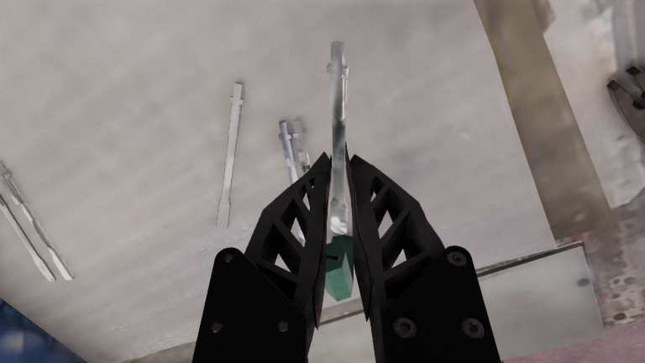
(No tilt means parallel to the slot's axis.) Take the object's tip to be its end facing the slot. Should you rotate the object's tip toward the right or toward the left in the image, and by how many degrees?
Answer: Toward the right, 10°

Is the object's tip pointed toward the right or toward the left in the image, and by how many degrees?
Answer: Toward the left, 10°

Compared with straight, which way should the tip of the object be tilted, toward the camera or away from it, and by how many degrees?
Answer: Away from the camera, 13°

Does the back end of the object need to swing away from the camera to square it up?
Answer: No

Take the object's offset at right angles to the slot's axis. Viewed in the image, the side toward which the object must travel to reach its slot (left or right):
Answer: Left

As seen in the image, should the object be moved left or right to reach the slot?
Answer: Left

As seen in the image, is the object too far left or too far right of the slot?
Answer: Too far right

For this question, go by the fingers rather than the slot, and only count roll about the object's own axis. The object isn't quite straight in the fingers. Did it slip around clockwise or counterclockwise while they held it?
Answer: It slipped around clockwise, 19 degrees.

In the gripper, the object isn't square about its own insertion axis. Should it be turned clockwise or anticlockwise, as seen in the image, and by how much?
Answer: anticlockwise, 19°

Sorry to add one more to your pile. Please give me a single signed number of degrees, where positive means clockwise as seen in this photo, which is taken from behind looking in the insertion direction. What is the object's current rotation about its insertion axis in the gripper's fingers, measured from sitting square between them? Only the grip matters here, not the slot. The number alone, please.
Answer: 19

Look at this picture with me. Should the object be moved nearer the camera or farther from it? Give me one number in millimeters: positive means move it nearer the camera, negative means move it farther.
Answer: +6.2 mm

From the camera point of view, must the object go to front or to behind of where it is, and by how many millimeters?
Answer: To front, 6.2 mm

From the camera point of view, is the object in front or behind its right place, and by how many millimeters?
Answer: Behind, 6.2 mm
